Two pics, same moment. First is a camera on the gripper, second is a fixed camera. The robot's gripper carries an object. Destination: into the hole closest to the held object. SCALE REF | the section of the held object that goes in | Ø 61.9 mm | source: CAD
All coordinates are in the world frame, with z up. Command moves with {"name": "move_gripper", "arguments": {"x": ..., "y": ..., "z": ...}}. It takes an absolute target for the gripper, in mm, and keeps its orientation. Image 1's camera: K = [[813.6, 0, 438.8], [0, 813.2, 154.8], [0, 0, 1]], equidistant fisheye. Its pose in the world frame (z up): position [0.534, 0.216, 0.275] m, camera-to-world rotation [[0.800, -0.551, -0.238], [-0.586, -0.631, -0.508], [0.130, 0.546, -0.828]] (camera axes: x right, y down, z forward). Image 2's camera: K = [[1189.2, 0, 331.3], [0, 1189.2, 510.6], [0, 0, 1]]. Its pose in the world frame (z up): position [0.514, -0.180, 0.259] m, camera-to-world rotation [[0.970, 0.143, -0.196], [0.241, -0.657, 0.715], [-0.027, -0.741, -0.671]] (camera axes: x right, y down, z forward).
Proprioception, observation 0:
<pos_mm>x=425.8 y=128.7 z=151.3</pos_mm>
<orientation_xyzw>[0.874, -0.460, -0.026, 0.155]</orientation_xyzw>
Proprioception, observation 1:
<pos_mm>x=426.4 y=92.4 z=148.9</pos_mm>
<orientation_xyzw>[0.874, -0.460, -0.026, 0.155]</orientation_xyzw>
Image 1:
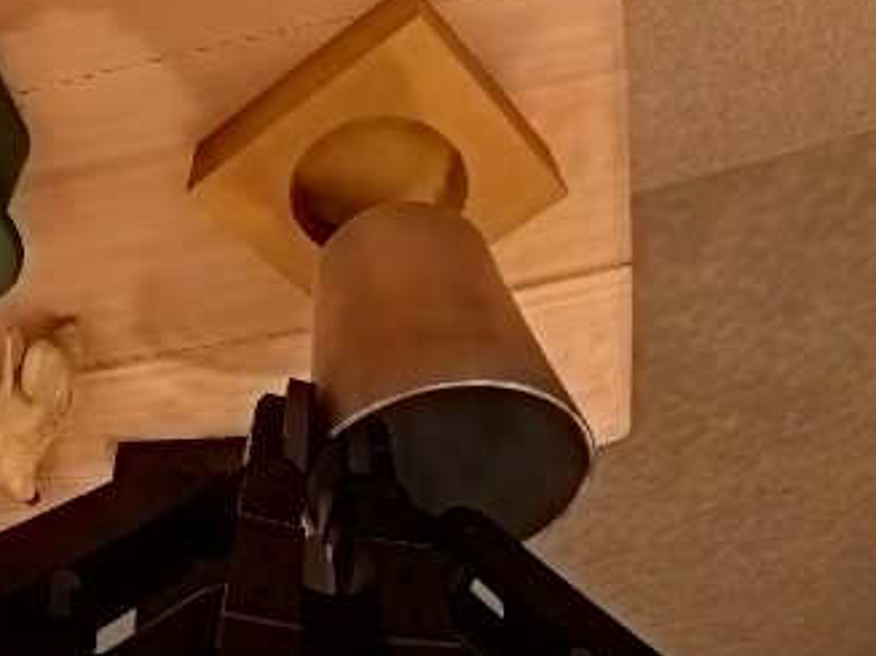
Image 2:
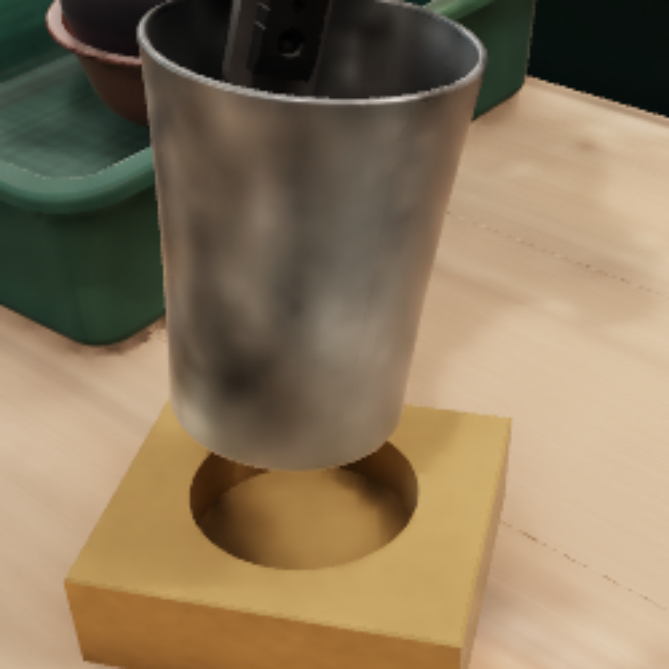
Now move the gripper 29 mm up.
{"name": "move_gripper", "arguments": {"x": 426.4, "y": 92.4, "z": 177.9}}

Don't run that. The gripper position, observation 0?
x=425.8 y=128.7 z=151.3

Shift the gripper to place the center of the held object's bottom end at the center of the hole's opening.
{"name": "move_gripper", "arguments": {"x": 427.1, "y": 101.6, "z": 112.0}}
